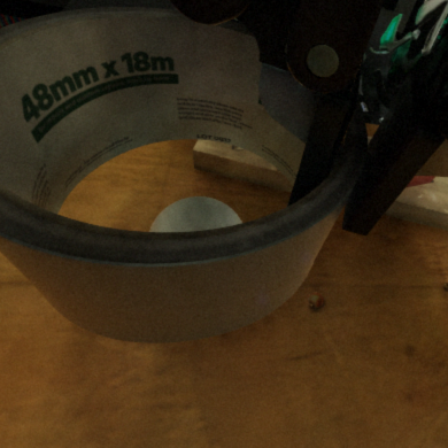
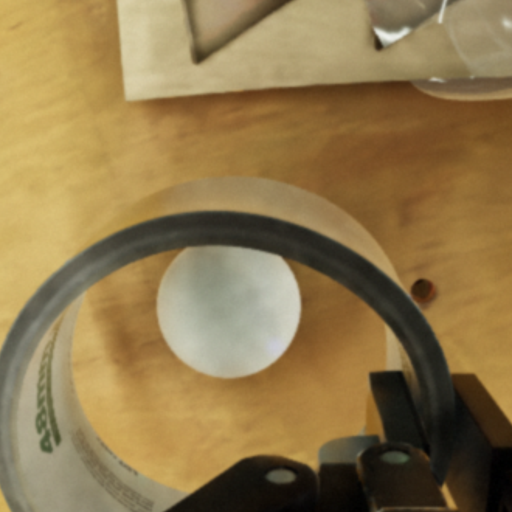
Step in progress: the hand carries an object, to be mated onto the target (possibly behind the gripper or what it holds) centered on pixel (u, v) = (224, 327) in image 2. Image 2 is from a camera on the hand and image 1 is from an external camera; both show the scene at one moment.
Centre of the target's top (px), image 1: [197, 216]
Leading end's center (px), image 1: [193, 211]
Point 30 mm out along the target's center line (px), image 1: [194, 160]
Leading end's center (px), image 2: [225, 356]
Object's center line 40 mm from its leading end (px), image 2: [214, 425]
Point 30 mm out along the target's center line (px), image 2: [215, 368]
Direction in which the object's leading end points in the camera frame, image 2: [0.01, -0.29, 0.96]
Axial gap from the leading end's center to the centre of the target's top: 9.5 mm
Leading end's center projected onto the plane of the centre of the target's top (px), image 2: [227, 344]
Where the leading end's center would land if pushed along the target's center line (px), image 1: [194, 226]
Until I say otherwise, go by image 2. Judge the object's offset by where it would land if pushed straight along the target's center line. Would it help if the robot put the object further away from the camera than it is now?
No
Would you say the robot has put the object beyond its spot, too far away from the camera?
Yes
